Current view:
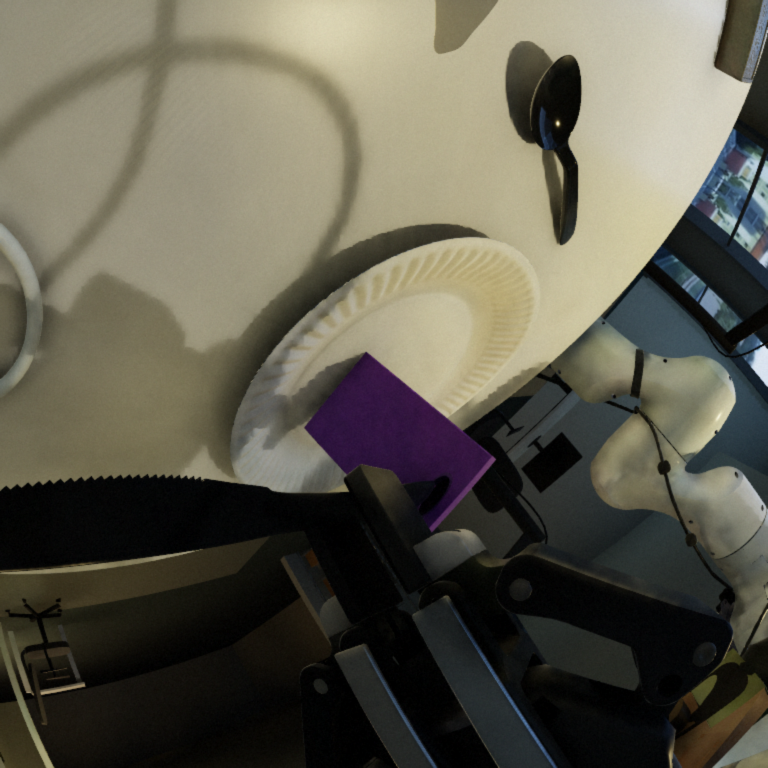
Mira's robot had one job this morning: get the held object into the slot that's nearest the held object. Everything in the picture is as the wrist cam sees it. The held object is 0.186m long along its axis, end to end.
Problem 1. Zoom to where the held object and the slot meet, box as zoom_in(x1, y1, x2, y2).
zoom_in(360, 450, 460, 550)
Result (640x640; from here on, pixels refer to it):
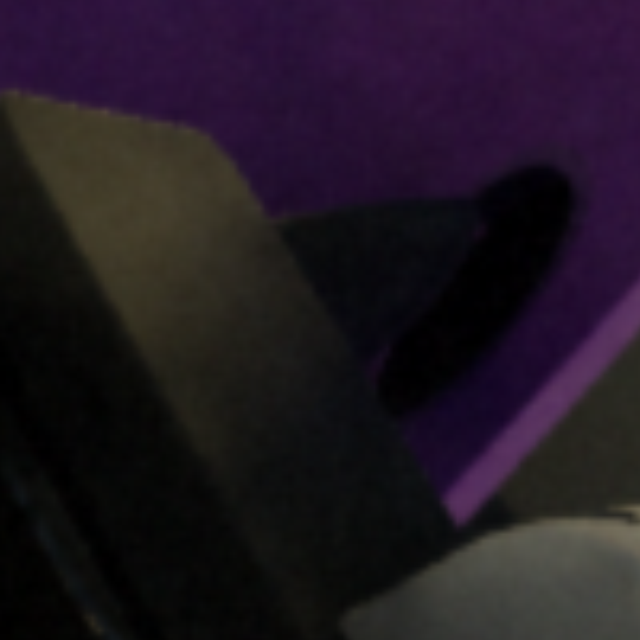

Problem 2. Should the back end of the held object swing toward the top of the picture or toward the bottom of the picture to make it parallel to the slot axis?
up

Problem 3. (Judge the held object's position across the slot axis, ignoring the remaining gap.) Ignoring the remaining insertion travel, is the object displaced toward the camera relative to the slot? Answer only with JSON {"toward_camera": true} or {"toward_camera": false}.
{"toward_camera": false}

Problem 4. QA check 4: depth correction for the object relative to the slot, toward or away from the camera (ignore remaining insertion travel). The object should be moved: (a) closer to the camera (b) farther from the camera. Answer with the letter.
a

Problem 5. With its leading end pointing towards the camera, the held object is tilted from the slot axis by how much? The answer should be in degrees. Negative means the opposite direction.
+2

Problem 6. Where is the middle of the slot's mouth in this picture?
[448, 301]

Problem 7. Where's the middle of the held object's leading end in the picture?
[420, 295]

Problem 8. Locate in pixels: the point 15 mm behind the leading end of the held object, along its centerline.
[352, 309]

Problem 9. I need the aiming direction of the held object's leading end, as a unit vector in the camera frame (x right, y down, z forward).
[0.41, 0.21, 0.89]

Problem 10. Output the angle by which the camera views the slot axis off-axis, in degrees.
15°

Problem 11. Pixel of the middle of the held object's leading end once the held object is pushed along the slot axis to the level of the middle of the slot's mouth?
[424, 296]
